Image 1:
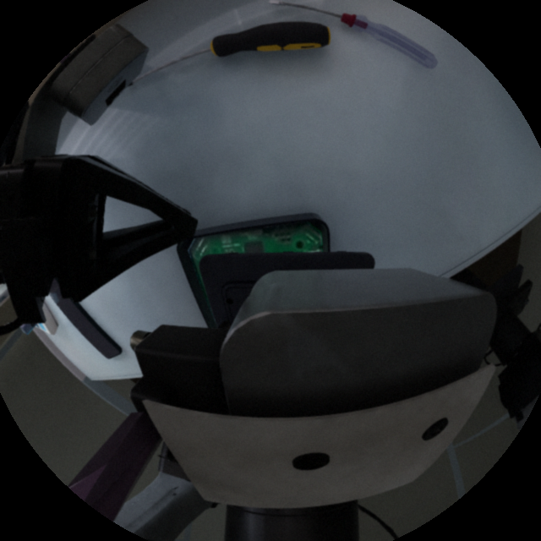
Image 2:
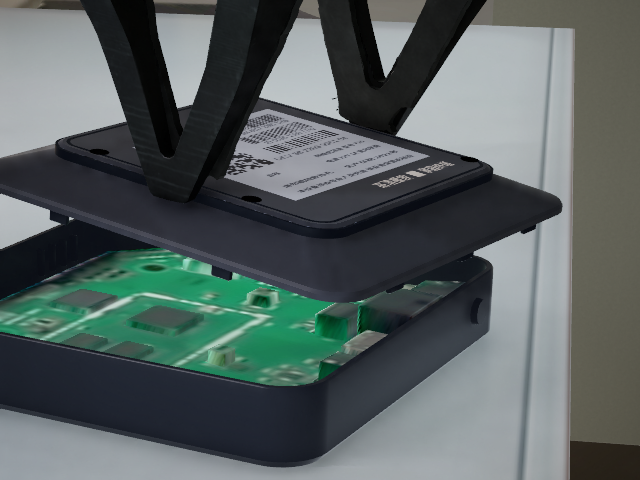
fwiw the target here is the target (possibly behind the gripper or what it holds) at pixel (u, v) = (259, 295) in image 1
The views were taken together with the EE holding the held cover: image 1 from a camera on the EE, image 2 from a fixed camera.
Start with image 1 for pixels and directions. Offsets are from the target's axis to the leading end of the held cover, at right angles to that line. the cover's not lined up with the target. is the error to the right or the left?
to the right
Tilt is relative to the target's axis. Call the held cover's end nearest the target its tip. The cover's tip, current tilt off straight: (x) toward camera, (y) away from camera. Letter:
x
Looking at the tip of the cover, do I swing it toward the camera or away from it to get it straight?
Away
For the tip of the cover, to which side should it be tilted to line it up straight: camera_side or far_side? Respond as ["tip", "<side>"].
["tip", "far_side"]
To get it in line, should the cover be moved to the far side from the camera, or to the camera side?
To the camera side, 4.4 mm.
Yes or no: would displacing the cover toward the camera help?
Yes
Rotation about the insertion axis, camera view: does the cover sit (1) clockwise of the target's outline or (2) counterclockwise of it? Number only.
1
